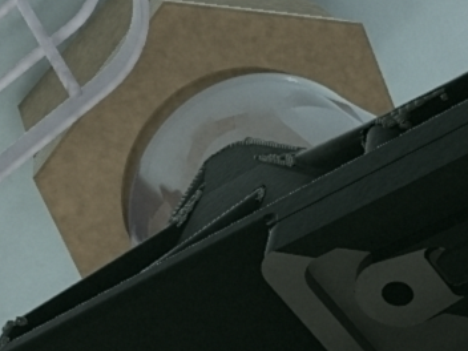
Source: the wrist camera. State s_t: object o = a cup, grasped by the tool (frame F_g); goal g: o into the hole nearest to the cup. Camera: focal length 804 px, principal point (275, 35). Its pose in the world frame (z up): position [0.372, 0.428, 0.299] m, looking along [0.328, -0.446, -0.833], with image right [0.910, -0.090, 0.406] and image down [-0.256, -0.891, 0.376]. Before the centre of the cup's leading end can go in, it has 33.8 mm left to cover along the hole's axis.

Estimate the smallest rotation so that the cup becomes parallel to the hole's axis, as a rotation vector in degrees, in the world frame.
[0, -2, 1]
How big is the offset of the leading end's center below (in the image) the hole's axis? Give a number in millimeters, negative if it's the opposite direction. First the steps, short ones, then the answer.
Leading end at (261, 204), hole at (245, 188)
Gap along the axis ≈ 33.8 mm
Pushed straight in, it lands at (236, 176)
Its miss has a component of 12.8 px up in the image
Scale that way ≈ 2.83 px/mm
Offset = 12.8 / 2.83 = 4.5 mm
=> -4.5
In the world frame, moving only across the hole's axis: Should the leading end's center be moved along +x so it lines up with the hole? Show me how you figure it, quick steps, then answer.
Move right ≈ 3.3 mm, along [0.97, -0.19, 0.15]
Move down in the image ≈ 4.5 mm, along [-0.23, -0.93, 0.30]
x: 3.3 × 0.97 + 4.5 × -0.23 = 2.2 mm
=> Yes
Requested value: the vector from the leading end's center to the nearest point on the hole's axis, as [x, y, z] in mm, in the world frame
[2.1, -4.8, 1.9]
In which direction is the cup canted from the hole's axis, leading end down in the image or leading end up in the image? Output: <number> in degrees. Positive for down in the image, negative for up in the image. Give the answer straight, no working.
1
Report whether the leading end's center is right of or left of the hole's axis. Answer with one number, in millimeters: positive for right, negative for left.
-3.3
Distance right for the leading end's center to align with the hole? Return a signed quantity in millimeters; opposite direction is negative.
3.3
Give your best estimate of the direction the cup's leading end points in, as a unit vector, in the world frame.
[0.06, -0.33, -0.94]
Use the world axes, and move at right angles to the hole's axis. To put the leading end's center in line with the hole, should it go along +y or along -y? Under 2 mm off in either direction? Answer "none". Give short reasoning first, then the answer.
Move right ≈ 3.3 mm, along [0.97, -0.19, 0.15]
Move down in the image ≈ 4.5 mm, along [-0.23, -0.93, 0.30]
y: 3.3 × -0.19 + 4.5 × -0.93 = -4.8 mm
=> -y
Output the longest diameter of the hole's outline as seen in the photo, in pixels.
249 px
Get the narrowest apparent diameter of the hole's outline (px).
230 px
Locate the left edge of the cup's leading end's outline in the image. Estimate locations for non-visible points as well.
(128, 217)
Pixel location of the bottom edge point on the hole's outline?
(246, 307)
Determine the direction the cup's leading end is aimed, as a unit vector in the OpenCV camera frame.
[-0.30, -0.07, 0.95]
